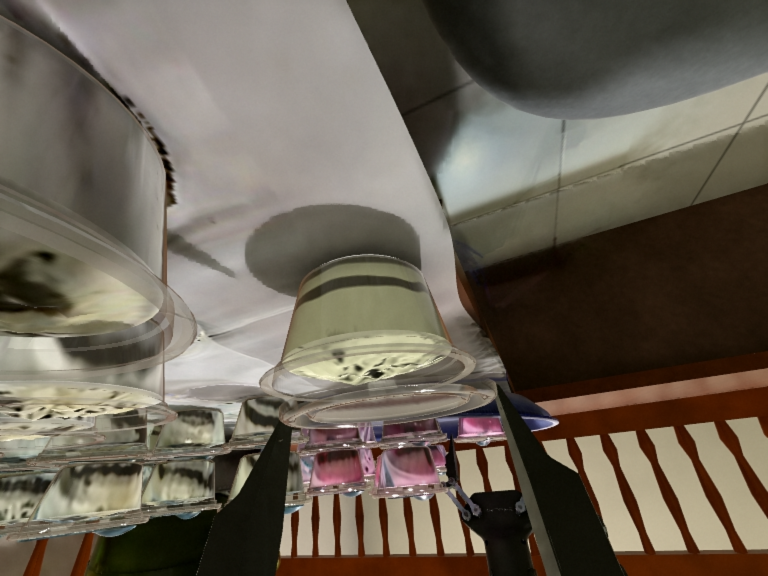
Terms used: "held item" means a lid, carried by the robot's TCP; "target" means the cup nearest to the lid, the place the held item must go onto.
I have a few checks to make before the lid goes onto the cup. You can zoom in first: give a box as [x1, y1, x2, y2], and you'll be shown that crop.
[130, 150, 540, 560]
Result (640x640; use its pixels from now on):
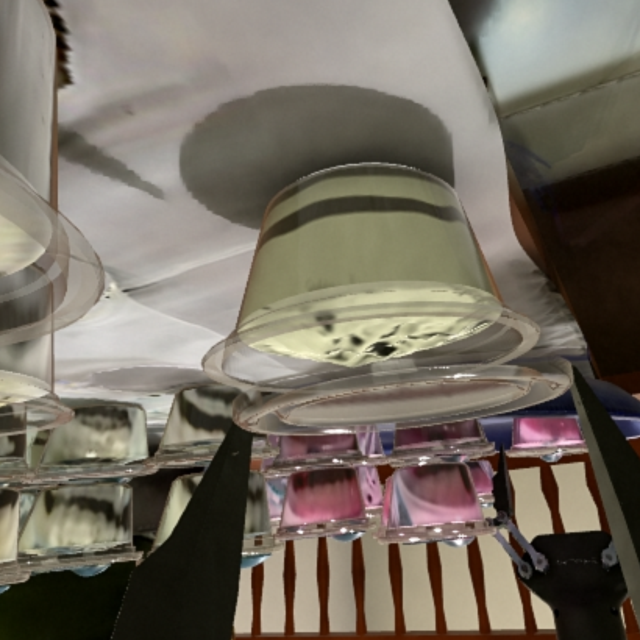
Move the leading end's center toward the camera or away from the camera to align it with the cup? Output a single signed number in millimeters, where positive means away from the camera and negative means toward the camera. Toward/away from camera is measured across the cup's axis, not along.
-5.5
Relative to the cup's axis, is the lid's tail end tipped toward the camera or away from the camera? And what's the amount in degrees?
Toward, 1°
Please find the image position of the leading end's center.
[404, 393]
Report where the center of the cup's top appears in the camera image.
[375, 362]
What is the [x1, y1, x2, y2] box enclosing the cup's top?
[199, 310, 541, 393]
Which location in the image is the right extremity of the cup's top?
[537, 345]
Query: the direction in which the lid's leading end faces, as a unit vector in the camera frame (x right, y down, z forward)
[-0.10, -0.87, 0.48]
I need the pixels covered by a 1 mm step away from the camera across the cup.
0.9
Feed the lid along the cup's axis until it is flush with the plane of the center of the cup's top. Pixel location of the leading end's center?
[401, 364]
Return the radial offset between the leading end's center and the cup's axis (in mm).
8.3 mm
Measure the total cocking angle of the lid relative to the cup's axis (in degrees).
1°
